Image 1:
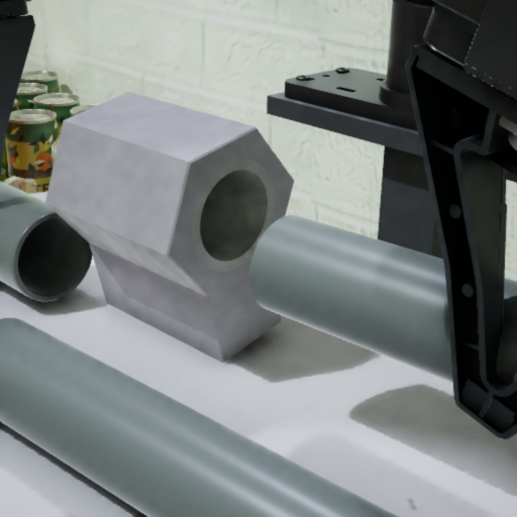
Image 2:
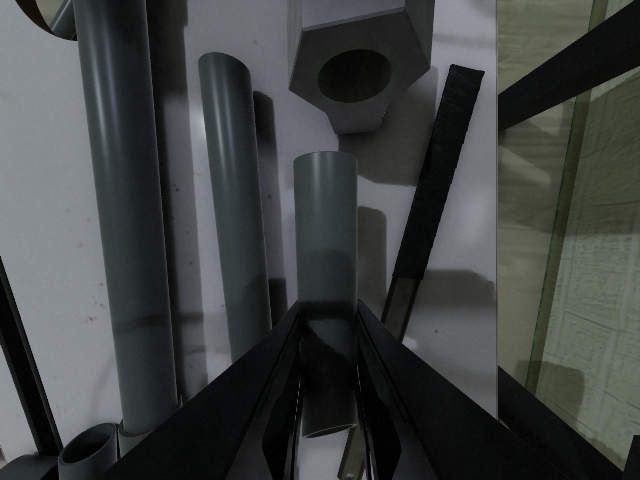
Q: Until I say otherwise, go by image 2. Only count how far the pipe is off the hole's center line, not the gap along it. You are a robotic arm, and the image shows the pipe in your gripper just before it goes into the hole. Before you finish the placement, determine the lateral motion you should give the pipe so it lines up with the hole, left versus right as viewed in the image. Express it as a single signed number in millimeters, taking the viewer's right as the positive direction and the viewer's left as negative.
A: +10.8 mm
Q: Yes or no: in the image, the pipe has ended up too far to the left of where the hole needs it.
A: Yes
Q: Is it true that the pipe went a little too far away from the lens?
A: Yes
